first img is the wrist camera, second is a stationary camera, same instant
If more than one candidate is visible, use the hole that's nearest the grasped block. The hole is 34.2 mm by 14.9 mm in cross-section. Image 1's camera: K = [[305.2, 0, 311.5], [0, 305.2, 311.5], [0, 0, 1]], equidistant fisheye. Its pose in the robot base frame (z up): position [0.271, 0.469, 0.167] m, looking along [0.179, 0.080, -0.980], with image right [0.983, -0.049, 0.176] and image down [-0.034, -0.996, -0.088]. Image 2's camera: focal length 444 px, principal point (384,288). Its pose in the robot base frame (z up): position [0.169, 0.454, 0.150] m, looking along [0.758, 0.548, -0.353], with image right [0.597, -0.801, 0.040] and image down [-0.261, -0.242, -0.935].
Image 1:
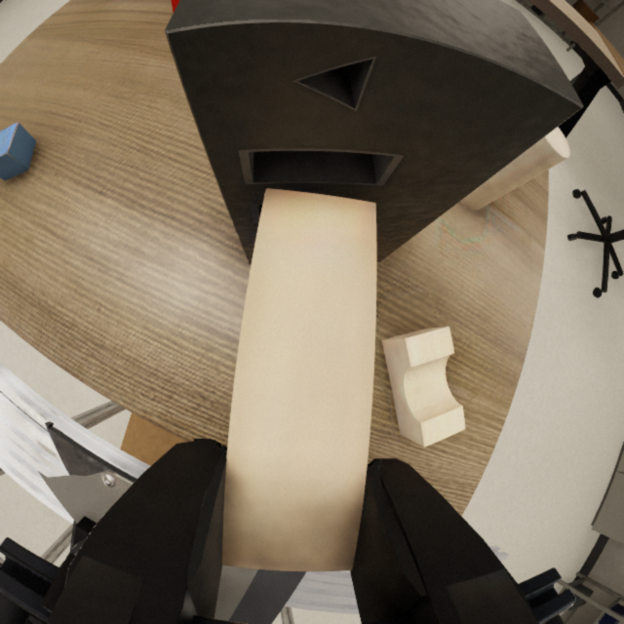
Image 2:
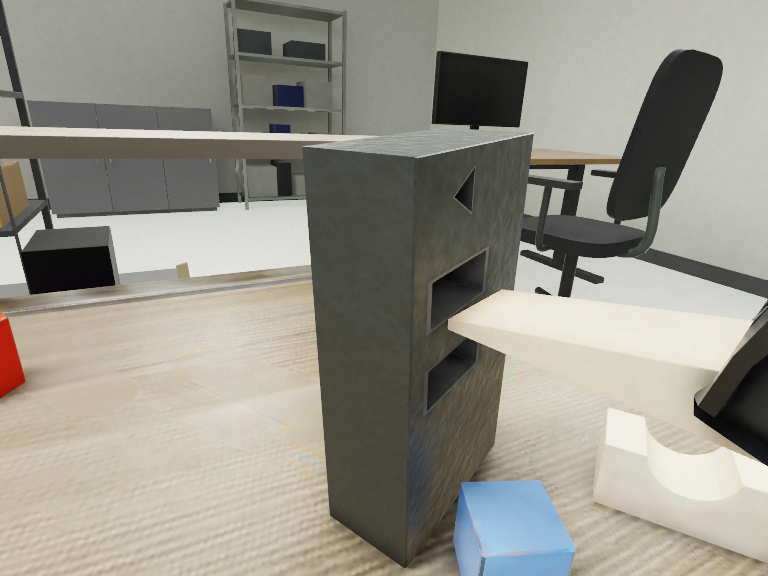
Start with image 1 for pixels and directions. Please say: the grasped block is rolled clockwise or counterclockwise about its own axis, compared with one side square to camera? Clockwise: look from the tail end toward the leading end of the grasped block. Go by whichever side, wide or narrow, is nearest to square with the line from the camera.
Clockwise
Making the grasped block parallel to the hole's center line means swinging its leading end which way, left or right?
Left
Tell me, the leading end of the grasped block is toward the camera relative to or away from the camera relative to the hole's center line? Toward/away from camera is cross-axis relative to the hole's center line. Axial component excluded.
Away
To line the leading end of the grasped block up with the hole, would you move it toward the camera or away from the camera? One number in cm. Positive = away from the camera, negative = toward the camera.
-0.60
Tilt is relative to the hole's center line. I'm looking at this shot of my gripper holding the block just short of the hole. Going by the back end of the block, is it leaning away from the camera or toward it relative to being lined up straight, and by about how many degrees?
Toward the camera, 8°
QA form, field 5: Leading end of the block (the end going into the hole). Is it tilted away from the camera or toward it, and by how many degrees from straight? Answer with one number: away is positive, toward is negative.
8°
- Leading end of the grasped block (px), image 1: (321,195)
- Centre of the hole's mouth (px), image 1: (319,167)
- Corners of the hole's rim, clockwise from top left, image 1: (248,151), (394,156), (376,184), (252,182)
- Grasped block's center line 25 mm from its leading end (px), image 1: (312,286)
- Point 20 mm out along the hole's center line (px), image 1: (324,242)
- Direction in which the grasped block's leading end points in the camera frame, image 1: [0.09, -0.97, 0.21]
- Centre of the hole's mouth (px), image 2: (460,287)
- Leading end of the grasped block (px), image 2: (475,307)
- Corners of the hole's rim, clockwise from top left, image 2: (432,282), (486,249), (482,290), (430,330)
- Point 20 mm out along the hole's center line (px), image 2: (523,304)
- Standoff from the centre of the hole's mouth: 0.51 cm
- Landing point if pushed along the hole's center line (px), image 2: (460,303)
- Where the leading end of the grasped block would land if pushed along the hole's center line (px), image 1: (320,179)
